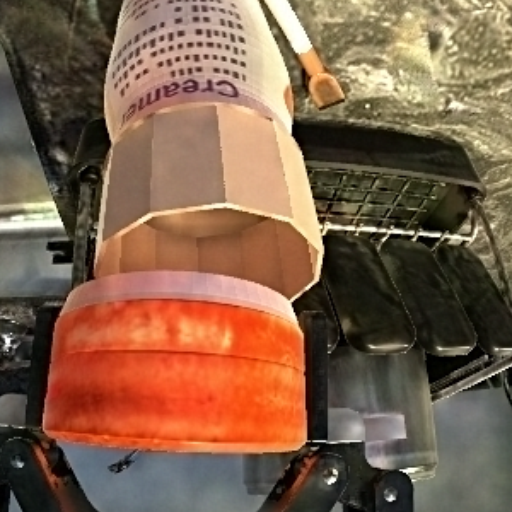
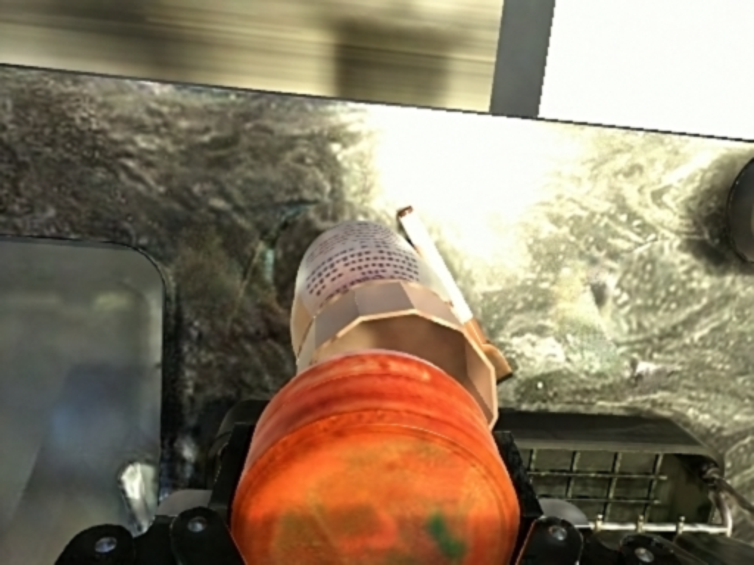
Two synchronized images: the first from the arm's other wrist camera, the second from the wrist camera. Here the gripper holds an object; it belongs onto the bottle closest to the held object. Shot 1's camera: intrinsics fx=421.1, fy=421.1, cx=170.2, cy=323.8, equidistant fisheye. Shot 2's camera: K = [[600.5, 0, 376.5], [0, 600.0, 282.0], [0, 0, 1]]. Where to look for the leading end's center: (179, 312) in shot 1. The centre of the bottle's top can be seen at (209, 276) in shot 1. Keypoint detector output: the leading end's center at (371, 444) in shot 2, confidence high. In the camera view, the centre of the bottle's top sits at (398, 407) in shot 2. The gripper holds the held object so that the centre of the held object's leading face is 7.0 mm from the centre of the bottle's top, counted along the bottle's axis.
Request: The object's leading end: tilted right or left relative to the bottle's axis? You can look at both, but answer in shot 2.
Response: Right
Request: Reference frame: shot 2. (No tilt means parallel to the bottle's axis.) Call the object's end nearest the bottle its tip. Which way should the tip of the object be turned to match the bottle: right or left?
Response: Left
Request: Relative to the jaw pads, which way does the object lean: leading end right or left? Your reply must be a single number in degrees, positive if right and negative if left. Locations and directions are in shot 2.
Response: 0.2
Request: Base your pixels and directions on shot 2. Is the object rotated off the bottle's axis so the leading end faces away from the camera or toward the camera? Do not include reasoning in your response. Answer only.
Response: Toward
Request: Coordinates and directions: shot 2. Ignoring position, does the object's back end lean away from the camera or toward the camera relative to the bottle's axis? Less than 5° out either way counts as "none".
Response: Away
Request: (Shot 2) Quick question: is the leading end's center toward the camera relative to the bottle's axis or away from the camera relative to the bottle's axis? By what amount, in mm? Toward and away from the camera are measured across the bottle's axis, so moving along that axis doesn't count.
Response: 6 mm away
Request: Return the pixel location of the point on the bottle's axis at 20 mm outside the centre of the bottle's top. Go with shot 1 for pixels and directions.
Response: (211, 343)
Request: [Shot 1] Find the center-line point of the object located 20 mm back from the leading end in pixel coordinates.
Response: (176, 380)
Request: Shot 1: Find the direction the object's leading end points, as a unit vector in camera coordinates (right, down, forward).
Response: [0.05, -0.97, 0.25]
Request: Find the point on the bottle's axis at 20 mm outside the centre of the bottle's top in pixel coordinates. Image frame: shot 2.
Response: (407, 438)
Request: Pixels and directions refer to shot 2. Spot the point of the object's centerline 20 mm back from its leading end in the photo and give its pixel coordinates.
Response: (373, 490)
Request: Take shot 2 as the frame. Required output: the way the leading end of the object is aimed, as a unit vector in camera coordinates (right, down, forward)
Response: [-0.03, -0.37, 0.93]
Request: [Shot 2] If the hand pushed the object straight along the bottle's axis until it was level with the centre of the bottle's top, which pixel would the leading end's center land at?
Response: (369, 433)
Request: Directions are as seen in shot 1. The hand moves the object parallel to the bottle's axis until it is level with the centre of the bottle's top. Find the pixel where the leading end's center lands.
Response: (179, 291)
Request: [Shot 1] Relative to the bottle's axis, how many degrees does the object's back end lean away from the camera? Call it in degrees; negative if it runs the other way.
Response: 8.0
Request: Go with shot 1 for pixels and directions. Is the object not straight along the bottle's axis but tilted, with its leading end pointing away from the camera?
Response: No
